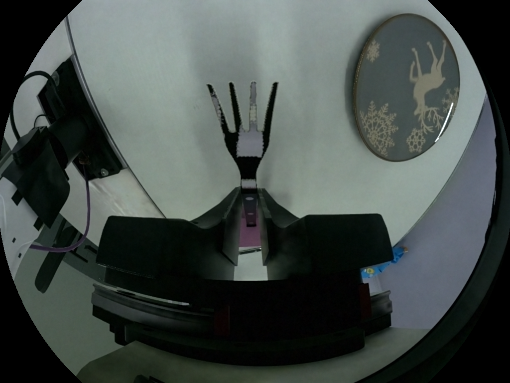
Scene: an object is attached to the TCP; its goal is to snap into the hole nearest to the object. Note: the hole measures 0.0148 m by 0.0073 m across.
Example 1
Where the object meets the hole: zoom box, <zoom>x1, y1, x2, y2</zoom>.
<zoom>190, 180, 290, 280</zoom>
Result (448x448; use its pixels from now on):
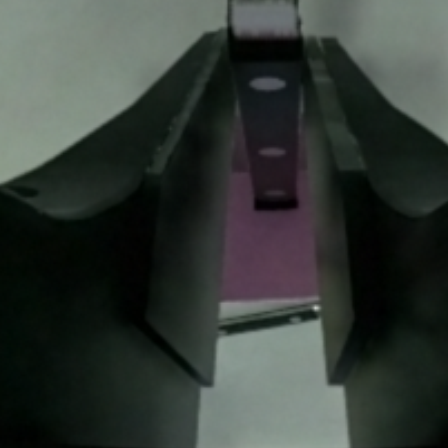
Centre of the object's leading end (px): (275, 192)

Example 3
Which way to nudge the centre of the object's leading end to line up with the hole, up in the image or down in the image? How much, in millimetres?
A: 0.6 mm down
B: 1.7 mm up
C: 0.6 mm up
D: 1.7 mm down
D

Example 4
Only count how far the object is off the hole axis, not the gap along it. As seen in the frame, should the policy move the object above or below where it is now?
Below
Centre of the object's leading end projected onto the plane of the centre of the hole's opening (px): (275, 193)
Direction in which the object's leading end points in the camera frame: [-0.01, 0.38, 0.92]

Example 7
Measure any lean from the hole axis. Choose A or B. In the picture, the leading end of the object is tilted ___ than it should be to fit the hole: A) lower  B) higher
A
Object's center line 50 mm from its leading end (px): (273, 149)
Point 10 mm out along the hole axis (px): (273, 193)

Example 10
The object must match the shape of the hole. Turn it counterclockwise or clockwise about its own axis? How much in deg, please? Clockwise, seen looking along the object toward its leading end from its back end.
Counterclockwise, 2.0 degrees
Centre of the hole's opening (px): (274, 198)
